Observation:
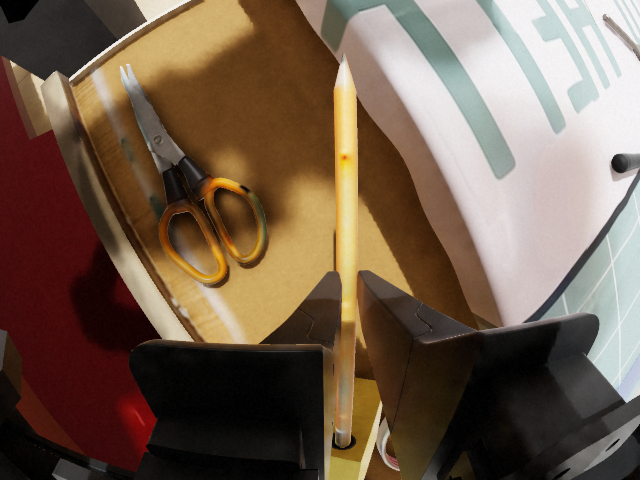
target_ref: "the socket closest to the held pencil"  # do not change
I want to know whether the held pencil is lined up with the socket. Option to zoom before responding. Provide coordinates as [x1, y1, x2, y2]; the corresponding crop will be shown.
[300, 380, 400, 480]
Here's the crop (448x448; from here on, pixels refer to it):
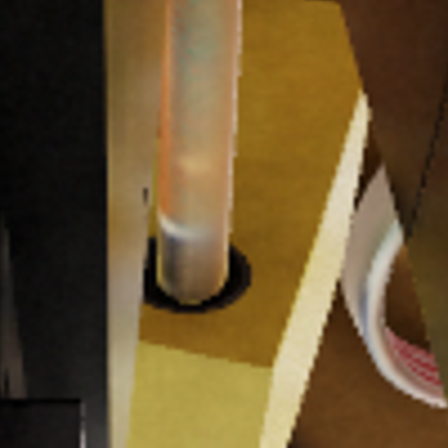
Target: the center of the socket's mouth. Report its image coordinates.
[186, 271]
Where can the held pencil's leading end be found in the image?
[191, 284]
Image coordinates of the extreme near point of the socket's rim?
[181, 308]
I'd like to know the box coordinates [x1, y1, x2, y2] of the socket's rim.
[129, 237, 242, 308]
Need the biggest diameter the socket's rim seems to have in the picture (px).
113 px
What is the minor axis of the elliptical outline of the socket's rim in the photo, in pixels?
71 px
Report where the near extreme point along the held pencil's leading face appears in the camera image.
[188, 309]
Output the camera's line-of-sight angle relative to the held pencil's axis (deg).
39 degrees
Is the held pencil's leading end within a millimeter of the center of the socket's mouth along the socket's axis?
Yes
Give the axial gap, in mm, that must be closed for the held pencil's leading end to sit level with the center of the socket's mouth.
1.0 mm
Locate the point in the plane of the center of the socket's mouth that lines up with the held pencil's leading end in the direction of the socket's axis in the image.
[190, 291]
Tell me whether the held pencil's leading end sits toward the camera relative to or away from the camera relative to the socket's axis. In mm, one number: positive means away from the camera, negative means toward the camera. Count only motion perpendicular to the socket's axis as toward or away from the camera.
-3.4
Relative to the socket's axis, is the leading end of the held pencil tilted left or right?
Right
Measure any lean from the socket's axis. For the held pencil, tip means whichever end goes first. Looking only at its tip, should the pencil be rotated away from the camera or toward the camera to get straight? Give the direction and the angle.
Toward the camera, 9°
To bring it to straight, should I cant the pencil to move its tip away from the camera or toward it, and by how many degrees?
Tip toward the camera, 9°
